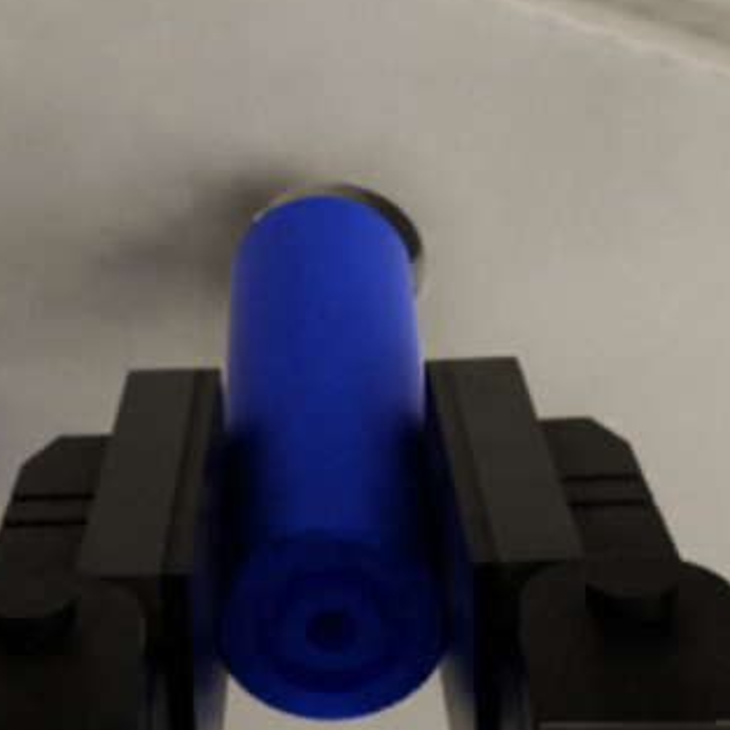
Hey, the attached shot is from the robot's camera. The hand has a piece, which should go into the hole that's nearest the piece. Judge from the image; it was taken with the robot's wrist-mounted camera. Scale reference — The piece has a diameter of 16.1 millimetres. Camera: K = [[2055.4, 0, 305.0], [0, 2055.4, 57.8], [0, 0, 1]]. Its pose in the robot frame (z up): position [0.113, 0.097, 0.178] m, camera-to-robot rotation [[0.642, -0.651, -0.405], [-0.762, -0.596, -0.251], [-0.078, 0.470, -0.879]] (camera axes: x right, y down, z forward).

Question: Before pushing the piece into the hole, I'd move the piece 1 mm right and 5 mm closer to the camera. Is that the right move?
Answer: No. That move goes the wrong way. Tilt the piece's rear end 4° left and 5° farther from the camera, pivoting on its leading end. Shift the piece 1 mm right and 5 mm farther from the camera. Then guide it straight in.

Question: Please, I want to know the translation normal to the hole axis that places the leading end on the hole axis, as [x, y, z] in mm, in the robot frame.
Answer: [-3.8, -3.9, 0.0]

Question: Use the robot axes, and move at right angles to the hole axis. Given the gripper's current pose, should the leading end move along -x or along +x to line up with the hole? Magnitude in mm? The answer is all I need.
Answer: -x, 4 mm

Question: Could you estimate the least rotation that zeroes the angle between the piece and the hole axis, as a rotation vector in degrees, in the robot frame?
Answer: [-1, -7, 0]

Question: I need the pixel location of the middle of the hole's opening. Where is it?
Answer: [333, 261]

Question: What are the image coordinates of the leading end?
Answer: [320, 273]

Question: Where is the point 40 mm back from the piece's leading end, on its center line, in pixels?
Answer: [329, 547]

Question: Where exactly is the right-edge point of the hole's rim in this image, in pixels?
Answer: [423, 273]

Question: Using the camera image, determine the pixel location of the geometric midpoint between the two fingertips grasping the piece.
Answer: [328, 524]

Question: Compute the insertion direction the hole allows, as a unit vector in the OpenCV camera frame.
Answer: [0.08, -0.47, 0.88]

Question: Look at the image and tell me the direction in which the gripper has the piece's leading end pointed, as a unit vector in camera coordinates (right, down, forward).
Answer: [-0.01, -0.39, 0.92]

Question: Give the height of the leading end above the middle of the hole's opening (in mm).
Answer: 10 mm

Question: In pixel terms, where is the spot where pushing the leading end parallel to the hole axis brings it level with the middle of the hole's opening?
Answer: [328, 213]

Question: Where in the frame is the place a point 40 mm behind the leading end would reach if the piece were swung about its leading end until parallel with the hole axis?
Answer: [281, 584]
